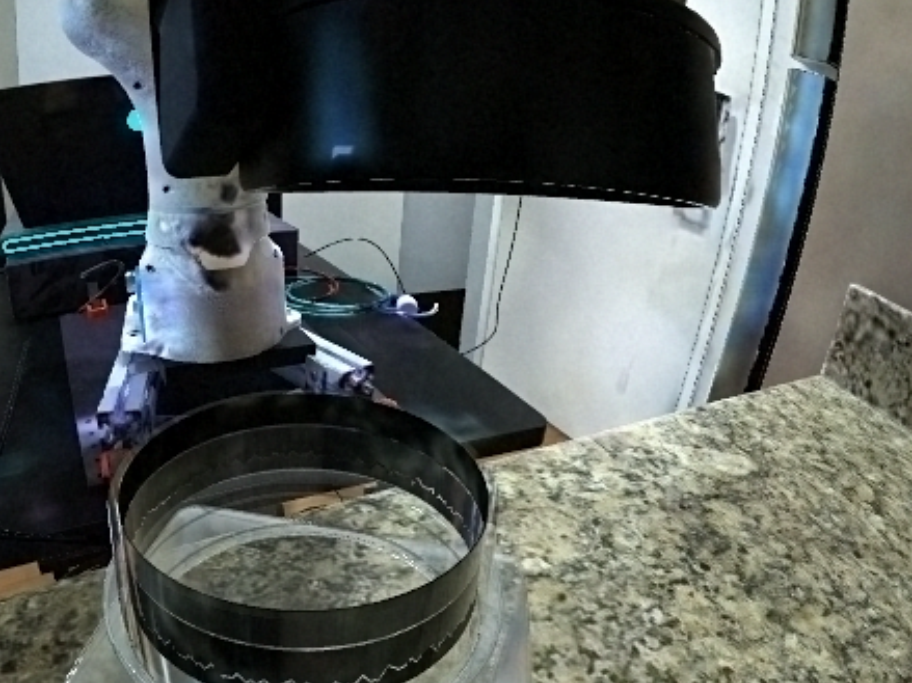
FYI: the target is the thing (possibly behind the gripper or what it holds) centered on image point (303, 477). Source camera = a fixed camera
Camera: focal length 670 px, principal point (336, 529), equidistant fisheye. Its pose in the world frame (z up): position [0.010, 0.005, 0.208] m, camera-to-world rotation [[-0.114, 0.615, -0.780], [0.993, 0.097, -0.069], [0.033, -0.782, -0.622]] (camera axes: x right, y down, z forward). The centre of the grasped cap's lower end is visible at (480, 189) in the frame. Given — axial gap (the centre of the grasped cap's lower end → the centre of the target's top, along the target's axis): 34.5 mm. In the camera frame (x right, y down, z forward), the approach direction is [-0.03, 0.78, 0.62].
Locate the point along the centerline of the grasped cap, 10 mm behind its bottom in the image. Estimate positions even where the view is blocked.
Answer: (479, 106)

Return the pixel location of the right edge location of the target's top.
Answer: (501, 494)

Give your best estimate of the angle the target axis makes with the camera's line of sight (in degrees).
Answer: 56

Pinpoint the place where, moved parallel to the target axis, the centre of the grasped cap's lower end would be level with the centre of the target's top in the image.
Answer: (448, 440)

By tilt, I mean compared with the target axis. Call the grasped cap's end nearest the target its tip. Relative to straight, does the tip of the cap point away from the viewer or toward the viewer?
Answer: toward

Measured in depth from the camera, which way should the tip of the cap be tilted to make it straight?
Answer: Away from the camera

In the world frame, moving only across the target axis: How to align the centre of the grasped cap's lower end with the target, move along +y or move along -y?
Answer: -y

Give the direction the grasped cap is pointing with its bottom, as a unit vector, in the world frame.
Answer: [0.18, 0.08, -0.98]

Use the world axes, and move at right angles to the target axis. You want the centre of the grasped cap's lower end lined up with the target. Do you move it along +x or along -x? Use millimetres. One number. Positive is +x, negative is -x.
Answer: 12

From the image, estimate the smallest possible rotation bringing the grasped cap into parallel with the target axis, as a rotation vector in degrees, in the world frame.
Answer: [-5, 10, 0]

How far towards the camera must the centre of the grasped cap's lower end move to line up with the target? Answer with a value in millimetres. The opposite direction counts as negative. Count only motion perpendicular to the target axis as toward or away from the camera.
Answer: 12

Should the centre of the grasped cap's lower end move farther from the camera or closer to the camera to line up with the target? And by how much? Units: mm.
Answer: 12 mm closer

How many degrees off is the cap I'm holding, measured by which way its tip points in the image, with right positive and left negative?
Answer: 5°
